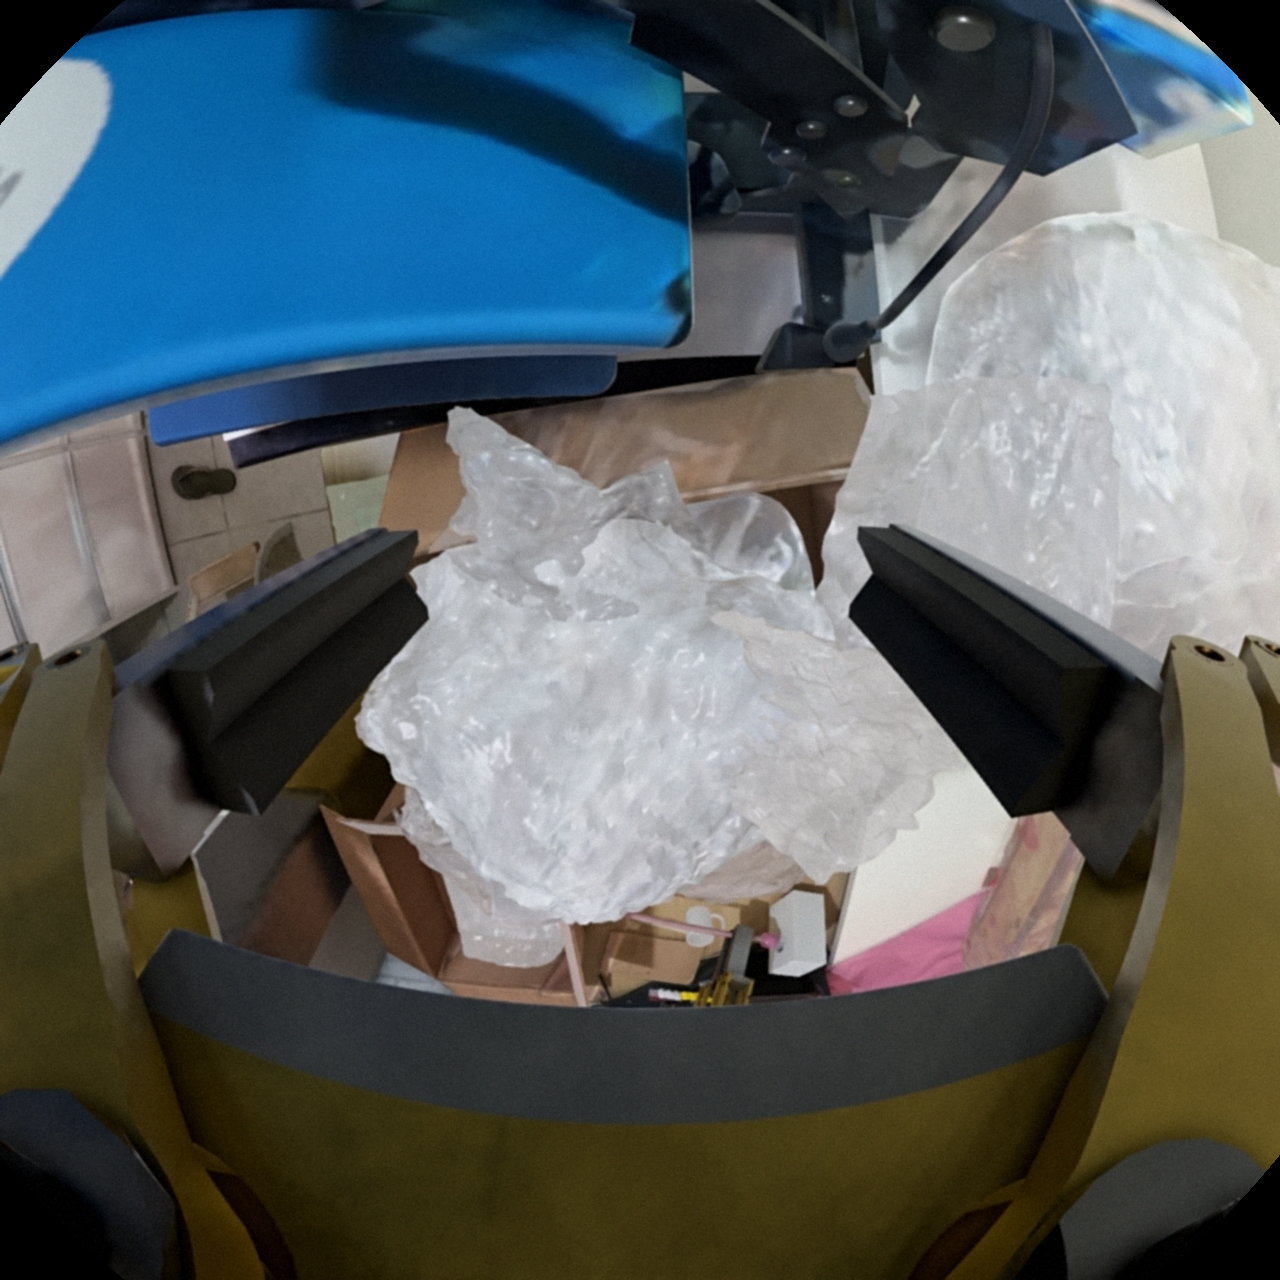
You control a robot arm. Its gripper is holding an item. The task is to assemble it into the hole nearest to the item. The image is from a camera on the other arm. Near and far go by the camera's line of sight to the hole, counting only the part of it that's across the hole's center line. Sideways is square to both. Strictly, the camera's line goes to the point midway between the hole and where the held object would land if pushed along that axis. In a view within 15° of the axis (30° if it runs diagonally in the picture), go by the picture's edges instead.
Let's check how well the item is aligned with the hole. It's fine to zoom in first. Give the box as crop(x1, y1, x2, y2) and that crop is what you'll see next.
crop(730, 890, 830, 990)
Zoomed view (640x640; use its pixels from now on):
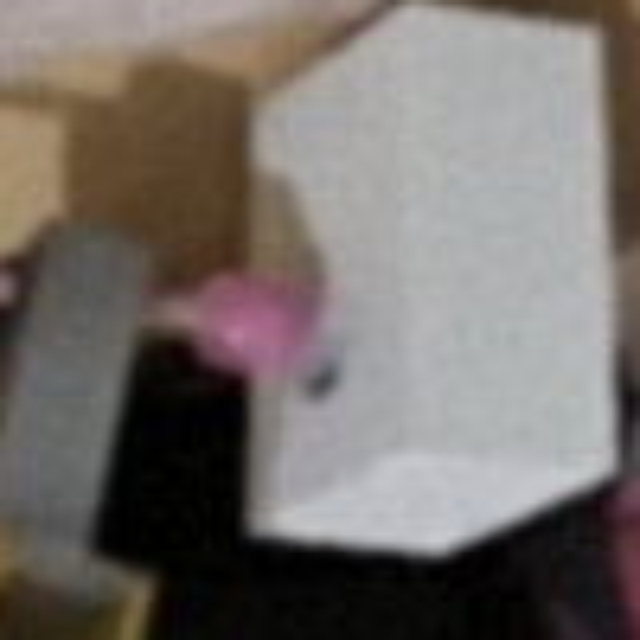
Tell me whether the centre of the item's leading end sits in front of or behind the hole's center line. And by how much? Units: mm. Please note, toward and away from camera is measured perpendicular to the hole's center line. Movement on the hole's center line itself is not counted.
Can't tell exactly from this view: somewhere between 6 mm in front and 5 mm behind. I'd look again from closer, or from another side.
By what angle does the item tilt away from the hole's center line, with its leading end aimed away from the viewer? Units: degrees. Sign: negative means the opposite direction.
1
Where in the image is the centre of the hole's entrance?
(321, 350)
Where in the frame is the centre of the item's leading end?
(303, 332)
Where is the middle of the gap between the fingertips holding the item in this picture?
(61, 274)
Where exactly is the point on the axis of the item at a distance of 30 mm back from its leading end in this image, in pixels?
(166, 312)
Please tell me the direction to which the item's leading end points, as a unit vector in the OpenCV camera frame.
[0.94, 0.31, 0.12]
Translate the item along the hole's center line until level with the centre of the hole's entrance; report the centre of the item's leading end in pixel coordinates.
(321, 334)
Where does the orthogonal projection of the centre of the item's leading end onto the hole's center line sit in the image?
(303, 347)
